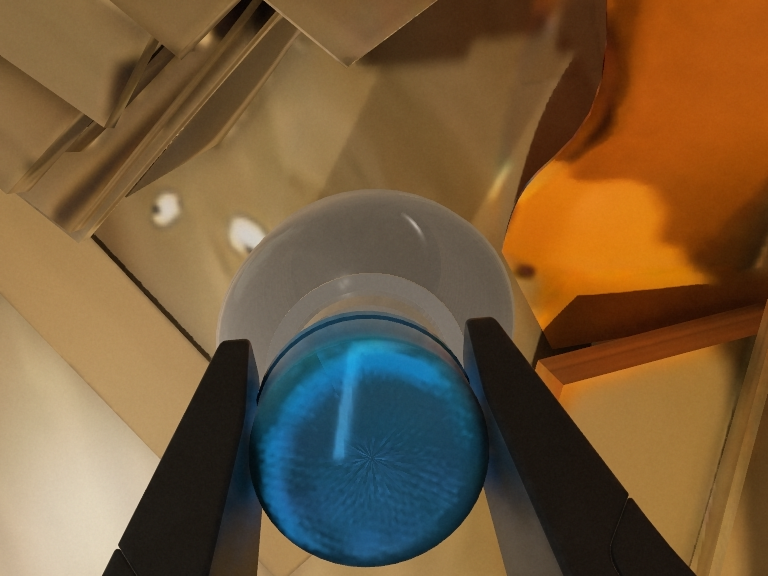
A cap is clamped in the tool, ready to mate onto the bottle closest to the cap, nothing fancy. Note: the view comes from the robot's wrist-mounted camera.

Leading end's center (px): [365, 419]
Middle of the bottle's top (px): [366, 388]
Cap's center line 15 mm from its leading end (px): [371, 455]
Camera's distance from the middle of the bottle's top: 13.4 cm
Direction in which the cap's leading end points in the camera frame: [-0.07, -0.16, 0.98]
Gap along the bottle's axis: 8.0 mm
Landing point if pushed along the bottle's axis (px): [363, 403]
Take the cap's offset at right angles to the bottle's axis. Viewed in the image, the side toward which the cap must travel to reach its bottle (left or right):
Right
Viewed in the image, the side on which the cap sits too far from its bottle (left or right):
Left
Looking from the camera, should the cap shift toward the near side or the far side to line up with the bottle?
Near side
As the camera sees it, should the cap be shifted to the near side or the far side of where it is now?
the near side
